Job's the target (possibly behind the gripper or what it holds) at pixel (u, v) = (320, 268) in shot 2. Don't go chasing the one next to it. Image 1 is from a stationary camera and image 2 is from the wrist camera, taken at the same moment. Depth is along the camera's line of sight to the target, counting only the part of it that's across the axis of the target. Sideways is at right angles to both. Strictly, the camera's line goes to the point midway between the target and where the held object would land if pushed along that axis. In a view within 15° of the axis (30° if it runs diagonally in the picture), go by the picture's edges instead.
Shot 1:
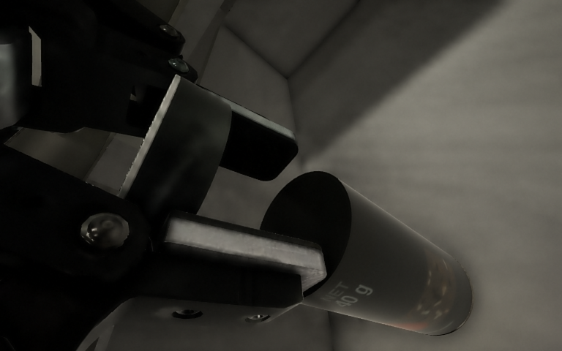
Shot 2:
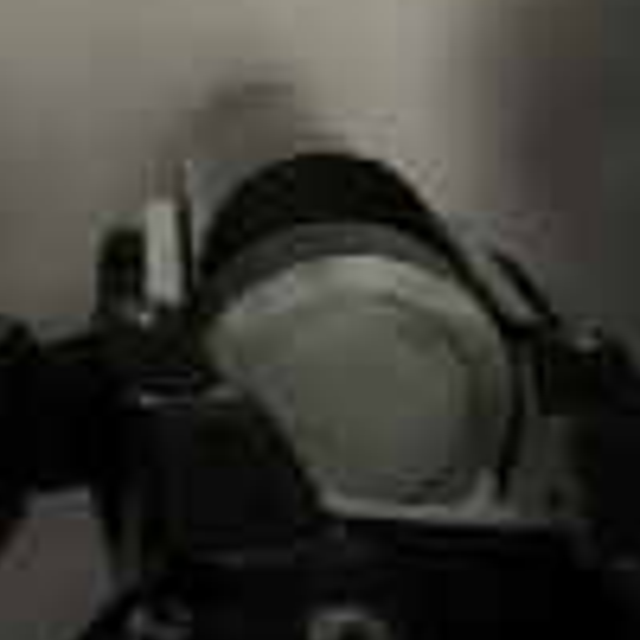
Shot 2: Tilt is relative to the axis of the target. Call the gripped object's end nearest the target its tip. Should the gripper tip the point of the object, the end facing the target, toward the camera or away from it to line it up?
Away from it
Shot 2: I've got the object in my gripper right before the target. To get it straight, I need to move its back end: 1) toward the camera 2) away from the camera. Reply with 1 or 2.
1
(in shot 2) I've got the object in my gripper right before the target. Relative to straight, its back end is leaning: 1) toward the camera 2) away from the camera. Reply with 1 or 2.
2
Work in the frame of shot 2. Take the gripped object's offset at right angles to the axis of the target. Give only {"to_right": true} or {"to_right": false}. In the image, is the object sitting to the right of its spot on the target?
{"to_right": false}
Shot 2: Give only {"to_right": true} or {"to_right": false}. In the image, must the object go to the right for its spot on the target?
{"to_right": true}
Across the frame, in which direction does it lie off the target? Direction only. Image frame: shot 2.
left
